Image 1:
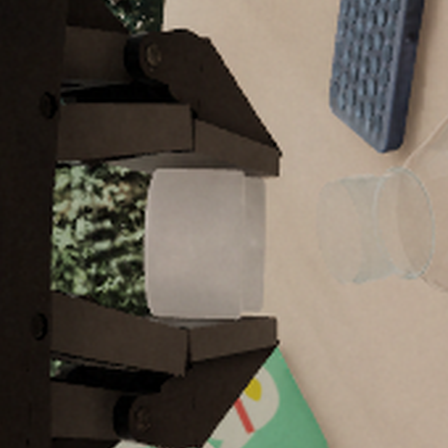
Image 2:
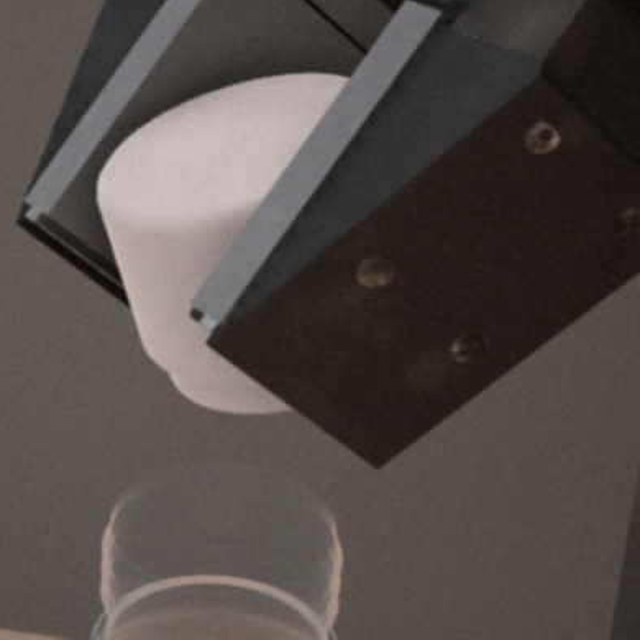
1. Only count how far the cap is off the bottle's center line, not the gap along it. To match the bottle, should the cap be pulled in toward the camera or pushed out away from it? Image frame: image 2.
Pulled in
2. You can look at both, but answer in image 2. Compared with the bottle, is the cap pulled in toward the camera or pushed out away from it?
Pushed out
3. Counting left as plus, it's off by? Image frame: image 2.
-6.8 mm
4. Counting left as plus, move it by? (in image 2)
6.8 mm
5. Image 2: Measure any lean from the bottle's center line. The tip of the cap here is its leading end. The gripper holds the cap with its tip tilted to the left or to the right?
The tip is tilted to the right.
